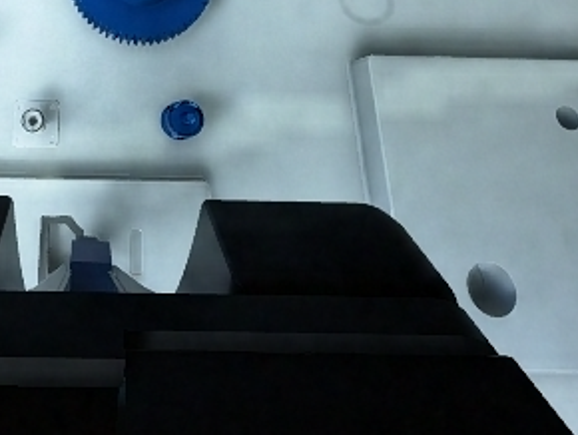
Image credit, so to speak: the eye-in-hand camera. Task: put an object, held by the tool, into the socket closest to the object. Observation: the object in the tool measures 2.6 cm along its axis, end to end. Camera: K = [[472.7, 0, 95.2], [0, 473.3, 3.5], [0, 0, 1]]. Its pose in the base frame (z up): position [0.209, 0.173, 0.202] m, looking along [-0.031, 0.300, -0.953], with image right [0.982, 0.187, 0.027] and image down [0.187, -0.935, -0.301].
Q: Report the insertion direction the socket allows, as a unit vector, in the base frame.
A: [0.00, 0.00, -1.00]
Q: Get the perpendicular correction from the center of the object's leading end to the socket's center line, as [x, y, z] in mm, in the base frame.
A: [-10.1, -0.3, 0.0]
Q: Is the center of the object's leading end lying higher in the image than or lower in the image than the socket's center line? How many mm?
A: Lower, 1.6 mm
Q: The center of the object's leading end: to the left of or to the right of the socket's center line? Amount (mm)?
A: Right, 10.0 mm
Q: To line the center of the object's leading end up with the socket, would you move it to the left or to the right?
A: Left
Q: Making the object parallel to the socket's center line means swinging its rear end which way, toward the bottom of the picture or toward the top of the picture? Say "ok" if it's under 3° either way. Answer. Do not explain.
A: Up
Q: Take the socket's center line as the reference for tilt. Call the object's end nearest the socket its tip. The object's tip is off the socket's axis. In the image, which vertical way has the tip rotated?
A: Up
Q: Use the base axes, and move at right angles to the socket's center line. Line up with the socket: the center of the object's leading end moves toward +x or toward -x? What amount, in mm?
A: -x, 10.1 mm
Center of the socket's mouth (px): (60, 252)
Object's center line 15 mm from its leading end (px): (88, 282)
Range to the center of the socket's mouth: 19.0 cm
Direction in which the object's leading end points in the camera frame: [-0.02, 0.12, 0.99]
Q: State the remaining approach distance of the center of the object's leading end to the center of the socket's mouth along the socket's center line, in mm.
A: Hard to tell from nearly end-on: roughly 1 to 21 mm. A side view would help.
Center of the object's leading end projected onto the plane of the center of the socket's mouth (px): (88, 256)
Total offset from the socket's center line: 10.1 mm
